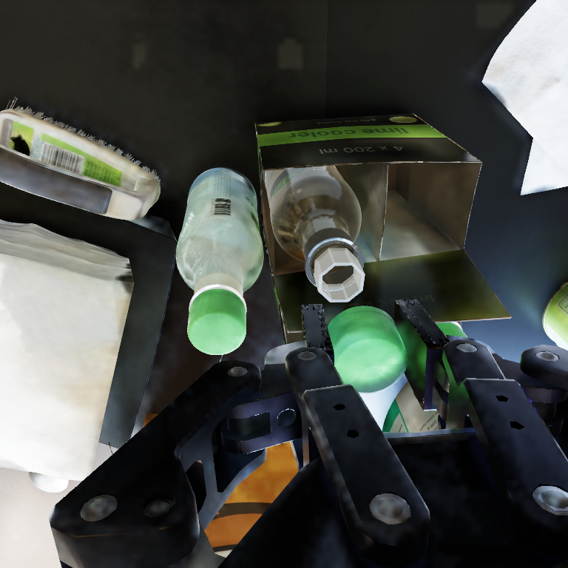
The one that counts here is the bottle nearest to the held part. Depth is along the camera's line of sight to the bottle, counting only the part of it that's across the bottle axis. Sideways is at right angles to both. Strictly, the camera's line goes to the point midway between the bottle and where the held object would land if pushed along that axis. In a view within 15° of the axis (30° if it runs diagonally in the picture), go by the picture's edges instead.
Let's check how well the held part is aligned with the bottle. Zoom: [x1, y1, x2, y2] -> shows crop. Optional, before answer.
[290, 260, 450, 420]
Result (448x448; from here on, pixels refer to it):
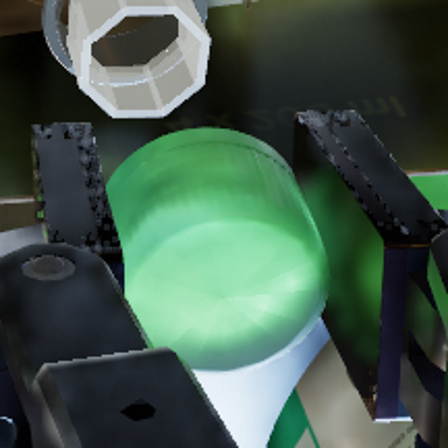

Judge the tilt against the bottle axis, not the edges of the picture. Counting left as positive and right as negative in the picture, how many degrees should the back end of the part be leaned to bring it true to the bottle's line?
-3°

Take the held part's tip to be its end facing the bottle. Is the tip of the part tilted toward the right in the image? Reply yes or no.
yes

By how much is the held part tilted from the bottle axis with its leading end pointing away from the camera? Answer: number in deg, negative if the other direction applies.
4

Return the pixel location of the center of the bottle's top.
(144, 63)

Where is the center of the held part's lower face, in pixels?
(198, 214)

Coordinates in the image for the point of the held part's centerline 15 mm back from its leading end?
(220, 287)

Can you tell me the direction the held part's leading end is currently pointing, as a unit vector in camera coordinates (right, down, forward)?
[-0.03, -0.47, 0.88]

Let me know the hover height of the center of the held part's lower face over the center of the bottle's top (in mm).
36.5 mm

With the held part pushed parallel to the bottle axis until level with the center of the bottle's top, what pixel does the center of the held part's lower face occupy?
(141, 66)

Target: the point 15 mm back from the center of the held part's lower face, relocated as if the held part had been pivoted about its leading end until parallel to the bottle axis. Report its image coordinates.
(228, 292)
